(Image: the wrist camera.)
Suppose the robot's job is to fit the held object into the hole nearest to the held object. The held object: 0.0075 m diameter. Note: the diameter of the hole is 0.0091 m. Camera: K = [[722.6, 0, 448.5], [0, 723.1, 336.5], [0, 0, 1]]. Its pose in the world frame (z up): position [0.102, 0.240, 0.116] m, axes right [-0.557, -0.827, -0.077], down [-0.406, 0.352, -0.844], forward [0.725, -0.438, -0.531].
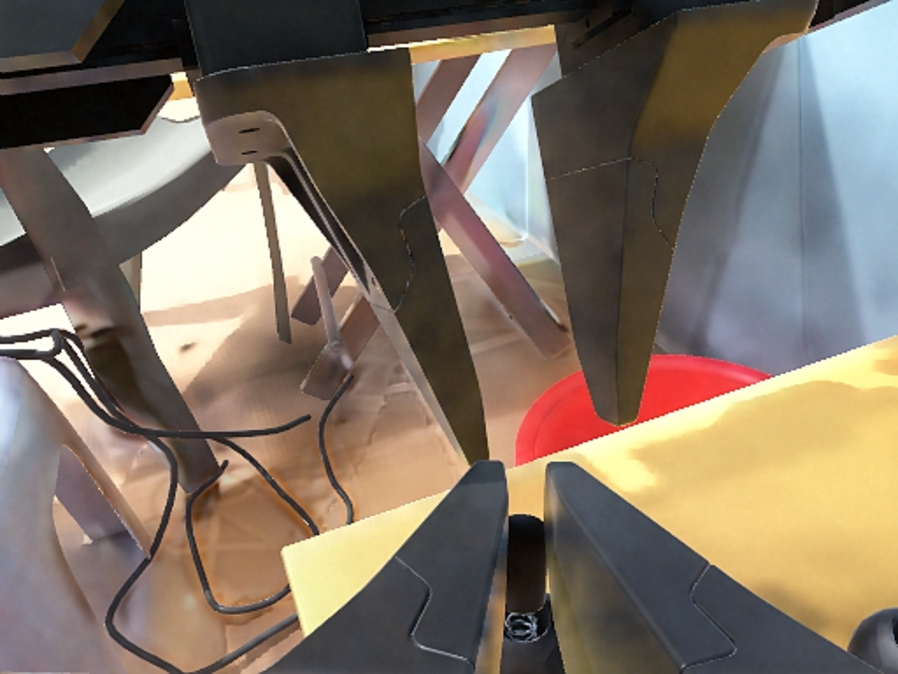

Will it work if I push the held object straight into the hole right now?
Not yet. Swing the held object's back end 4° left and 20° to the near side, pivoting on its leading end. Then guide it straight in.
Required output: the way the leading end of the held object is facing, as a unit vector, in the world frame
[-0.24, 0.26, -0.93]
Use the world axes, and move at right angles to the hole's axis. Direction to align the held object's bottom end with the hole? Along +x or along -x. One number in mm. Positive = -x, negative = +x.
0
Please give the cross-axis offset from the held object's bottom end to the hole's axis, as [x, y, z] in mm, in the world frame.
[-0.2, 0.1, 0.0]
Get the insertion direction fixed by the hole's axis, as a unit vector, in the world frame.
[0.00, 0.00, -1.00]
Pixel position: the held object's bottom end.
(520, 601)
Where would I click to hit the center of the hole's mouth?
(521, 614)
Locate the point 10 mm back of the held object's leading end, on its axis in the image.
(522, 541)
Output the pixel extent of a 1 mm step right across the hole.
6.5
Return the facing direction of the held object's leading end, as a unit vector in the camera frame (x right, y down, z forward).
[-0.01, 0.98, 0.21]
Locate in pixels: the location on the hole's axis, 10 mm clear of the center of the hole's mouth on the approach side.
(519, 571)
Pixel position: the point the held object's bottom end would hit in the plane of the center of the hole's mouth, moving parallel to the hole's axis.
(520, 613)
